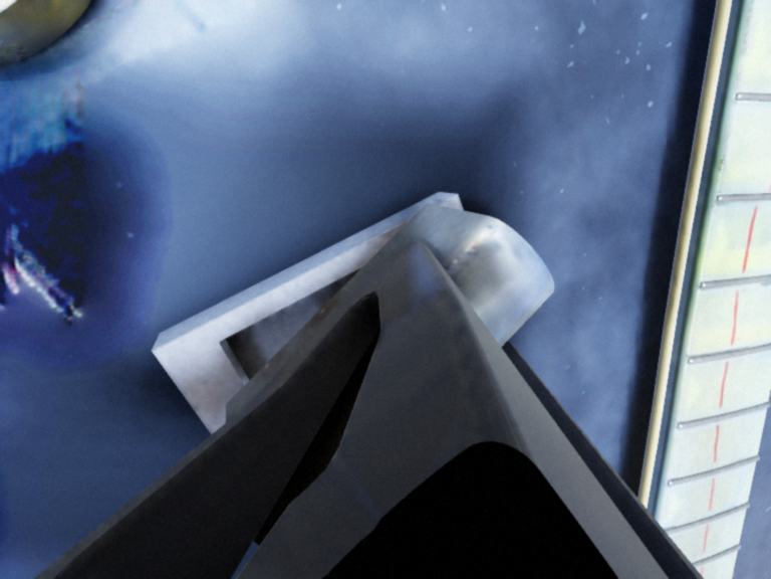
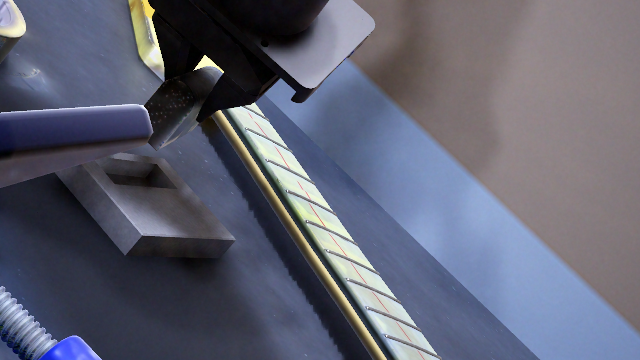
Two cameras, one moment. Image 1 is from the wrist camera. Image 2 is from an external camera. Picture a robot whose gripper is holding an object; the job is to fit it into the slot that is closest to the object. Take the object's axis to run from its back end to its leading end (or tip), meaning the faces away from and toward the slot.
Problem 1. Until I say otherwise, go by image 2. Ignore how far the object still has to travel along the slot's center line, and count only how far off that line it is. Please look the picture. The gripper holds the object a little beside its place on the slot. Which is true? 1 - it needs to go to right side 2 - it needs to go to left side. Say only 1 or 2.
1
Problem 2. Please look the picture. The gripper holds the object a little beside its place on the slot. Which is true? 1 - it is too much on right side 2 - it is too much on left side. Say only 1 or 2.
2
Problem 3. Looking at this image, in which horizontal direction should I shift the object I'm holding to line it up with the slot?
To the right.
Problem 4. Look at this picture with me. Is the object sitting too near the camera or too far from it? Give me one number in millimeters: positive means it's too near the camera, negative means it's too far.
-3.3 mm
